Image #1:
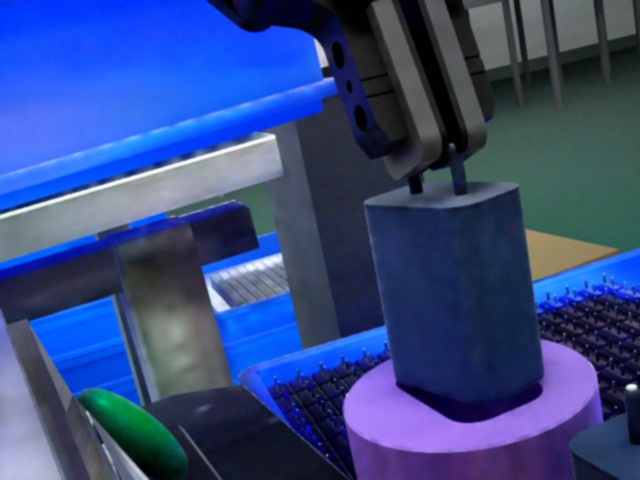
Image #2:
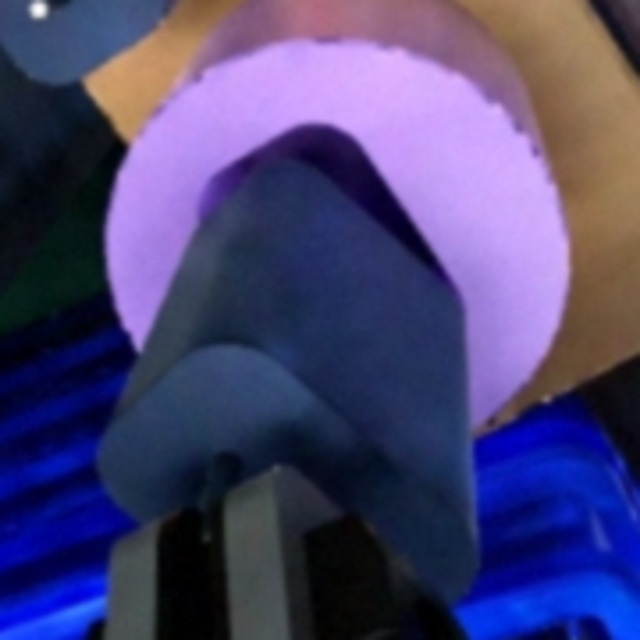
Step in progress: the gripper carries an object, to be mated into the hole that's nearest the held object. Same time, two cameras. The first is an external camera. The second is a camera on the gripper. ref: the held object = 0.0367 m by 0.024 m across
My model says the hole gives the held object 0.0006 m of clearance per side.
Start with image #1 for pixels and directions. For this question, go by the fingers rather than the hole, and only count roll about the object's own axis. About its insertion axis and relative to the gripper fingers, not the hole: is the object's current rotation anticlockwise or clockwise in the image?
anticlockwise

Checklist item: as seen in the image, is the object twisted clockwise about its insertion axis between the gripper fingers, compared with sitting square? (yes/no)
No

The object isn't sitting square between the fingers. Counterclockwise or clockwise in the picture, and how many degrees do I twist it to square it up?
Clockwise, 16°

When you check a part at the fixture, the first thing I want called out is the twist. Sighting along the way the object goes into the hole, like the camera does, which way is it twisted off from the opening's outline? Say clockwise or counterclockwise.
counterclockwise

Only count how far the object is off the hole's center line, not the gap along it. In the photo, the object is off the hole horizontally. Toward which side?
The right side

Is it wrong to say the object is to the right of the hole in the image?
No

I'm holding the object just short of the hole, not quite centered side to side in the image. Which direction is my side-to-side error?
Rightward.

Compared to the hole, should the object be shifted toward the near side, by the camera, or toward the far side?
Toward the near side, 3 mm.

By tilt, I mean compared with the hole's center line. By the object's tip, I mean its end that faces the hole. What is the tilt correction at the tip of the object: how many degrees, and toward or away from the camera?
2° away from the camera

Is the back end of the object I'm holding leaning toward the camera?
No.

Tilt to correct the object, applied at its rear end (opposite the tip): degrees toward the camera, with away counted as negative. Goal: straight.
2°
